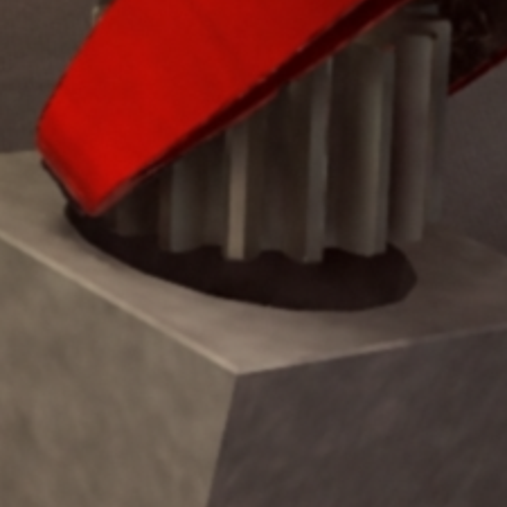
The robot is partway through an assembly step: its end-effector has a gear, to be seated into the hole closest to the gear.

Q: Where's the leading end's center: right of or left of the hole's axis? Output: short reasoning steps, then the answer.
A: Leading end at (265, 210), hole at (242, 240)
Gap along the axis ≈ 4.2 mm
Pushed straight in, it lands at (257, 242)
Its miss has a component of 15.8 px right
Scale that way ≈ 8.28 px/mm
Offset = 15.8 / 8.28 = 1.9 mm
Answer: Right

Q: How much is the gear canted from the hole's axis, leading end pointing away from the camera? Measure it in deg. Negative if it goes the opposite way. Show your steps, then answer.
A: If it were straight, the gear would be seen about 72° from end-on
It's seen about 73° from end-on
Its back end leans 73 - 72 = 1° away from the camera, so its leading end points towards the camera
Answer: -1

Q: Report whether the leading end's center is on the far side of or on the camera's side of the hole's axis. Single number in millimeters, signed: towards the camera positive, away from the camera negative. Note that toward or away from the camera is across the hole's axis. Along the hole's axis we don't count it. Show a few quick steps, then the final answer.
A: Leading end at (265, 210), hole at (242, 240)
Gap along the axis ≈ 4.2 mm
Pushed straight in, it lands at (257, 242)
Its miss has a component of 1.3 px away from the camera
Scale that way ≈ 2.64 px/mm
Offset = 1.3 / 2.64 = 0.5 mm
Answer: -0.5

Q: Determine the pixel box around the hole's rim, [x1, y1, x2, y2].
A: [64, 174, 415, 311]

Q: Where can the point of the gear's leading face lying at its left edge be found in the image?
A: (89, 201)

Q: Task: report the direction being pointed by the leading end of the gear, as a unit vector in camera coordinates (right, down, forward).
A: [-0.06, 0.96, 0.28]

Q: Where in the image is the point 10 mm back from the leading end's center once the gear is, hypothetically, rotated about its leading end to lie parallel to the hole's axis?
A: (283, 133)

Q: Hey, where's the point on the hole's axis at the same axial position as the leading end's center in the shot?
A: (249, 208)
